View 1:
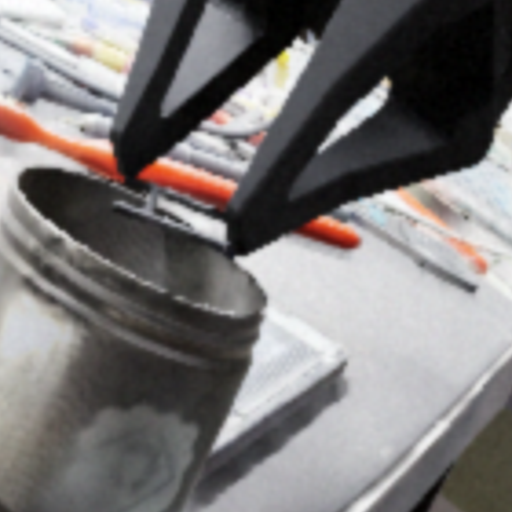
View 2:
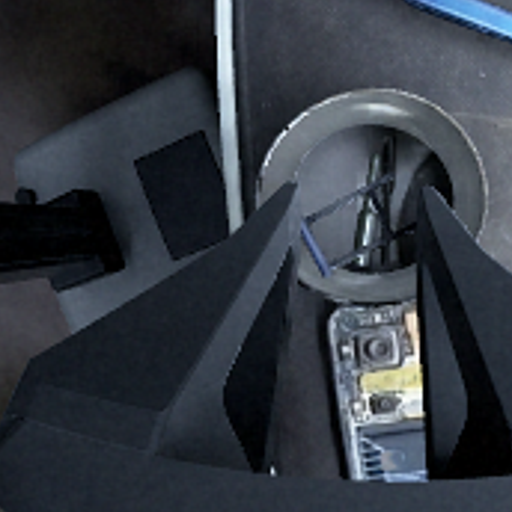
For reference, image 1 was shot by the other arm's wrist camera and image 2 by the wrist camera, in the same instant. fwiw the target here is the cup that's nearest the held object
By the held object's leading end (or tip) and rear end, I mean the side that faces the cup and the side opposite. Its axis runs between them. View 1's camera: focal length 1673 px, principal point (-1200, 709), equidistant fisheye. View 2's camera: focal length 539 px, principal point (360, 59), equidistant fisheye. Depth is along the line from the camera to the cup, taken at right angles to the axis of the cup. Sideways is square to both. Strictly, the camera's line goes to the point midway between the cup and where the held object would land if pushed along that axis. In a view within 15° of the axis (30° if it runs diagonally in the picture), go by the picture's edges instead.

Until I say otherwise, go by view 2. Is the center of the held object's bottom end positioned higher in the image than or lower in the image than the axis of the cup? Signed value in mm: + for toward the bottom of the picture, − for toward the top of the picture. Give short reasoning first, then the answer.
Leading end at (359, 224), cup at (371, 198)
Gap along the axis ≈ 5.2 mm
Pushed straight in, it lands at (359, 224)
Its miss has a component of 25.2 px toward the bottom of the picture
Scale that way ≈ 4.02 px/mm
Offset = 25.2 / 4.02 = 6.3 mm
=> 6.3

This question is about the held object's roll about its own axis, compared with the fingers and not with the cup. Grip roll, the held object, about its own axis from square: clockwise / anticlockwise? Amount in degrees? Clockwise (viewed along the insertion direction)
30° anticlockwise

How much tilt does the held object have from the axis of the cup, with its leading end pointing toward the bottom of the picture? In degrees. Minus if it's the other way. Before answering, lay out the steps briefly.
Leading end at (359, 224)
10 mm back along its center line: (358, 216)
If it were straight, that would be at (358, 226)
The difference has a component of 10.1 px toward the top of the picture
At about 4.53 px/mm, that's 10.1 / 4.53 = 2.2 mm
Its rear end leans asin(2.2 / 10) = 13° that way, so its leading end points toward the bottom of the picture
=> 13

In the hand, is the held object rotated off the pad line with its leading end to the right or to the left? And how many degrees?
Hard to tell from this view: somewhere between 36° left and 27° right. A closer look or another angle would help.
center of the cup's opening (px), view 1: (142, 235)
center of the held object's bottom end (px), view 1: (175, 218)
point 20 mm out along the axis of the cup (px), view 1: (175, 142)
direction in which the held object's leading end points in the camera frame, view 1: [0.23, 0.67, 0.71]
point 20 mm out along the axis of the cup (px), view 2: (371, 198)
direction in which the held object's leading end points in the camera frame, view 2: [0.01, 0.47, 0.88]
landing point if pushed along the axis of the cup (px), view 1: (167, 241)
